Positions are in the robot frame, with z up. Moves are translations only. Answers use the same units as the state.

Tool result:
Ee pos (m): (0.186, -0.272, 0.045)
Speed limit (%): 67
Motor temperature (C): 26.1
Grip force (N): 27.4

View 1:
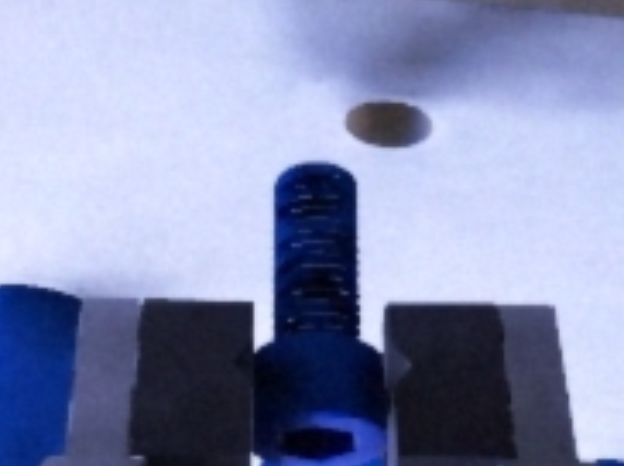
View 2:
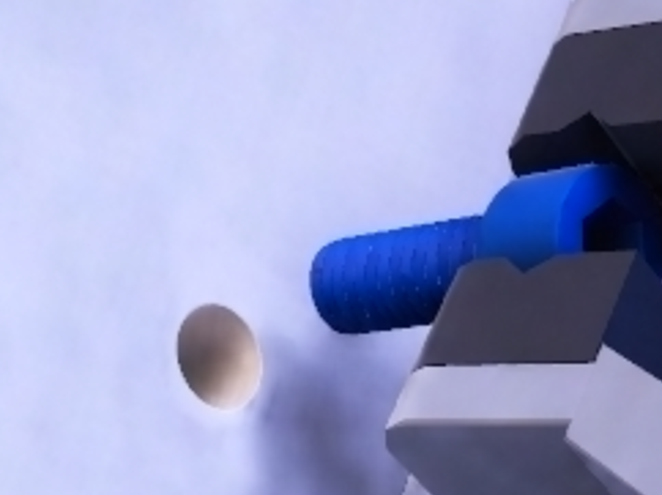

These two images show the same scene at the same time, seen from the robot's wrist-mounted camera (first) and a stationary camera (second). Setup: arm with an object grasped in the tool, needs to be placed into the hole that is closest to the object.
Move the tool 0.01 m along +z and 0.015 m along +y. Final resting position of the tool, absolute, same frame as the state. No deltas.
(0.186, -0.257, 0.055)
